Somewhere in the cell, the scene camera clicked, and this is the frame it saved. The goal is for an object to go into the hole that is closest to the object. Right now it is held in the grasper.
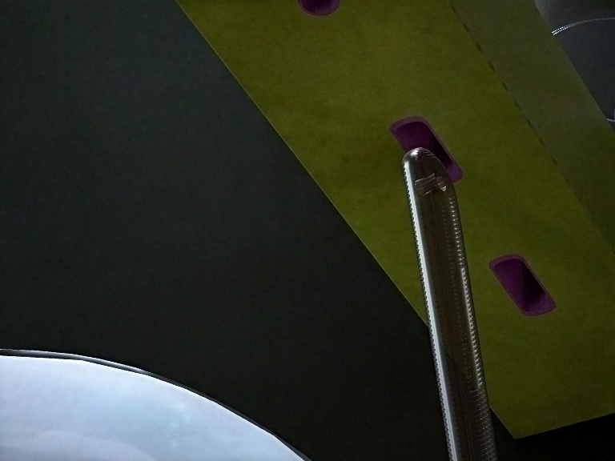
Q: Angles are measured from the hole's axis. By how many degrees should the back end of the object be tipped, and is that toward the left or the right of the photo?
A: 9°, toward the left.
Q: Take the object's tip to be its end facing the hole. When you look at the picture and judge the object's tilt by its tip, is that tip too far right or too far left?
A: The tip is too far left.
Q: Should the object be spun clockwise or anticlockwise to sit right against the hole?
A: clockwise
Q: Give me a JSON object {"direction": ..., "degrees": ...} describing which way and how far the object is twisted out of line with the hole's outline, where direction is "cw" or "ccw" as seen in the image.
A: {"direction": "ccw", "degrees": 4}
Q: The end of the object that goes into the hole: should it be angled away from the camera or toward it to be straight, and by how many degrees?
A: Away from the camera, 6°
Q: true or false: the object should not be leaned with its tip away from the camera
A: false
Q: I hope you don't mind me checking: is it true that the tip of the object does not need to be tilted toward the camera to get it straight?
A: Yes
